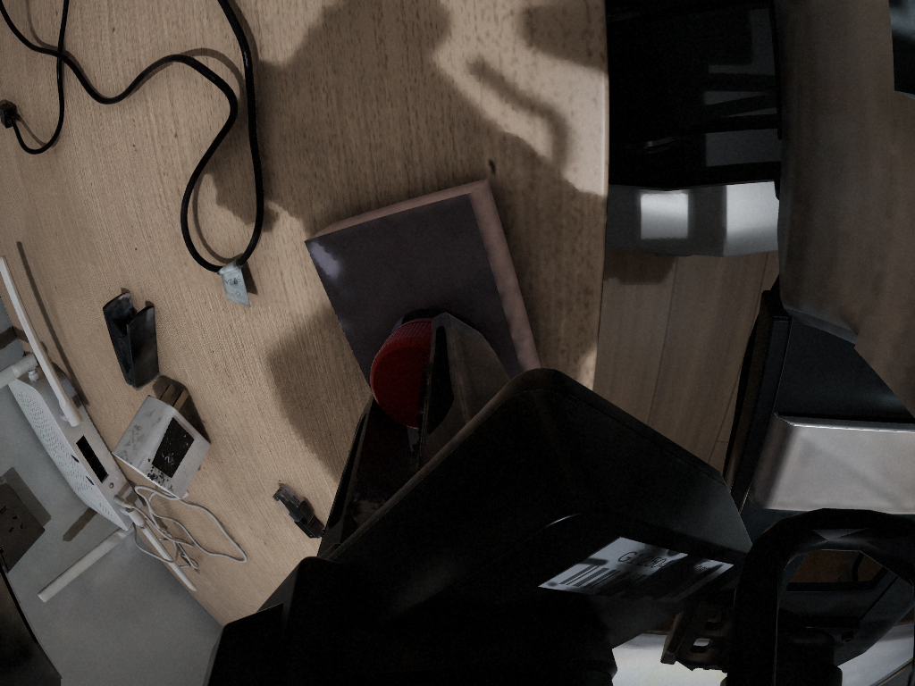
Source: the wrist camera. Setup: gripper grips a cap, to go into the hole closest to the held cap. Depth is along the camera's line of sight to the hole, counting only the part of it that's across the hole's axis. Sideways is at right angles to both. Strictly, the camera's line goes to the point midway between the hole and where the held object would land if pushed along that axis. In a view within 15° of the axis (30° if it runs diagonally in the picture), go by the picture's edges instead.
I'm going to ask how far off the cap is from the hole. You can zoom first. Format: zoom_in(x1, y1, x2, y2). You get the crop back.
zoom_in(360, 260, 540, 440)
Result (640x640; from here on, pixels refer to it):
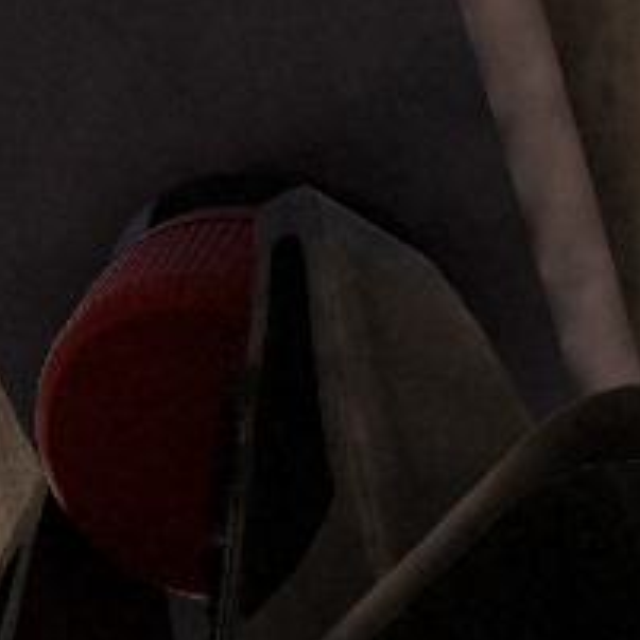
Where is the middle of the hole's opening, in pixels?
[287, 348]
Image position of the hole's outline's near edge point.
[375, 204]
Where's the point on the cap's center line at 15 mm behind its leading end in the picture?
[207, 446]
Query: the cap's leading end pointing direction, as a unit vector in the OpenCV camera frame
[0.18, -0.38, 0.91]
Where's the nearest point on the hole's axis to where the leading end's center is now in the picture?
[269, 378]
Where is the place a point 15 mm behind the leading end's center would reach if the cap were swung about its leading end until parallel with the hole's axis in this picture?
[189, 469]
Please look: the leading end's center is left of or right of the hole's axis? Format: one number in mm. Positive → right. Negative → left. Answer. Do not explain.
-1.8
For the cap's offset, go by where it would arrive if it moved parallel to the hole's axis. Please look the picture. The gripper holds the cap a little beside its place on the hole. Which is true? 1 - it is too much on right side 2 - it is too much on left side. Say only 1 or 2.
2
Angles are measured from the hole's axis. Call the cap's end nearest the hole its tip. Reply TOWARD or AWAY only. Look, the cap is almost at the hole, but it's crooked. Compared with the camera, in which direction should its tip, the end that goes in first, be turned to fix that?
TOWARD
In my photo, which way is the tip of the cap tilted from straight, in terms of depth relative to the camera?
Away from the camera
